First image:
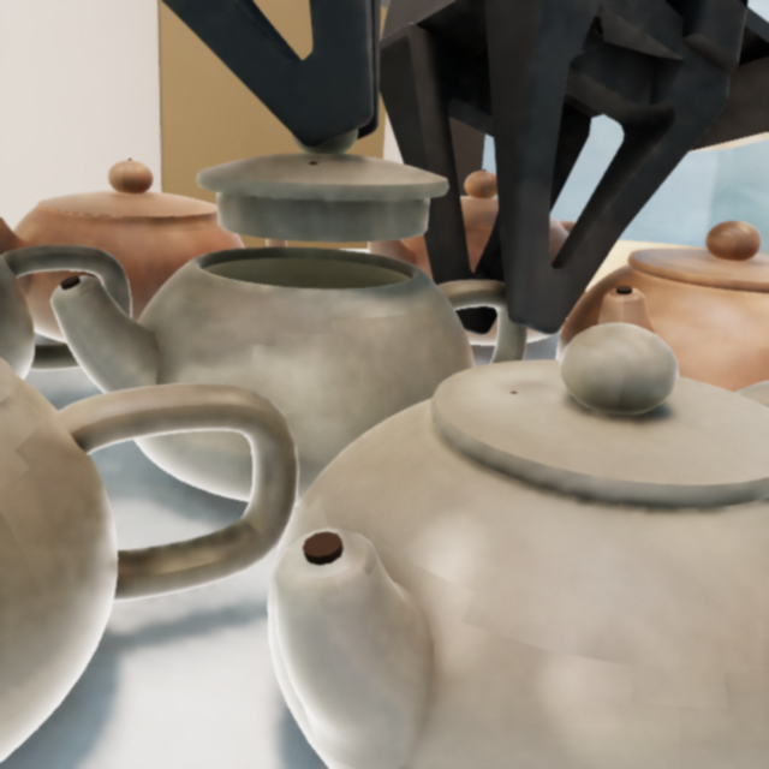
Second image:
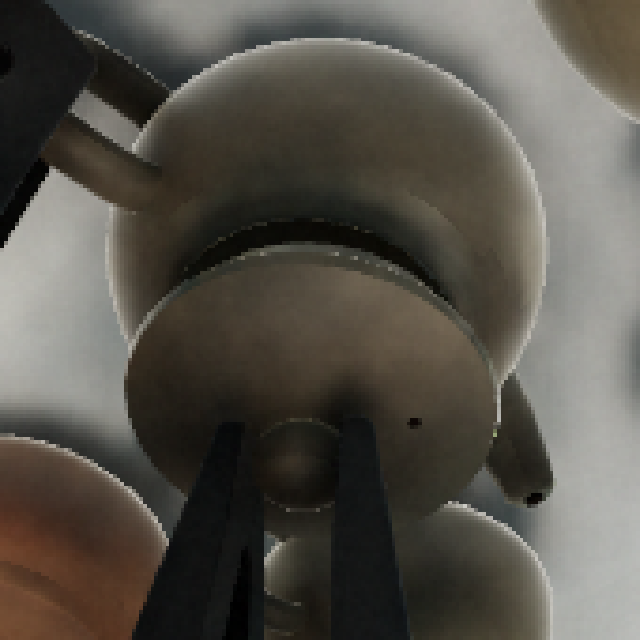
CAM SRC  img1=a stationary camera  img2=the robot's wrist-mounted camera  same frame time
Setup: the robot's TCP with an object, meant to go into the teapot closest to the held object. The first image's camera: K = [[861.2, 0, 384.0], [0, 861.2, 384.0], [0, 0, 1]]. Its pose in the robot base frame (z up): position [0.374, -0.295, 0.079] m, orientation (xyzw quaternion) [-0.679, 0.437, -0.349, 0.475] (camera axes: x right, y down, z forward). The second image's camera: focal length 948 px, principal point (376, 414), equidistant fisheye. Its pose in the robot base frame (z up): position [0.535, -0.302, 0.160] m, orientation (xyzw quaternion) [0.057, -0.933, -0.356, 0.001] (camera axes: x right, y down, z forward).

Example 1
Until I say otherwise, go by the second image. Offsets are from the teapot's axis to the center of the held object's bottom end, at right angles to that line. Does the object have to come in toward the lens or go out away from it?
out
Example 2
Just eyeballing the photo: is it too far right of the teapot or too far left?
It's too far right.
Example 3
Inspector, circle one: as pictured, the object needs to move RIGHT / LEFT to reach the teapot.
Left
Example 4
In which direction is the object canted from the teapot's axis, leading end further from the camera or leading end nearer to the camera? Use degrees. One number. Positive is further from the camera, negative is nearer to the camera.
-1
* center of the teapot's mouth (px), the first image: (308, 267)
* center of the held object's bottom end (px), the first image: (323, 227)
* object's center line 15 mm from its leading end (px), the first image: (324, 153)
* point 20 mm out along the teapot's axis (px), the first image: (311, 171)
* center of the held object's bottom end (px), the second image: (315, 368)
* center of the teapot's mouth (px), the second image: (311, 350)
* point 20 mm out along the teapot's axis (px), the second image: (298, 439)
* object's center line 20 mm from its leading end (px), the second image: (301, 469)
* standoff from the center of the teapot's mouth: 0.89 cm
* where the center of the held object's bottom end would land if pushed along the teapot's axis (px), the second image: (320, 330)
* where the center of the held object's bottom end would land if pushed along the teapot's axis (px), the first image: (322, 270)
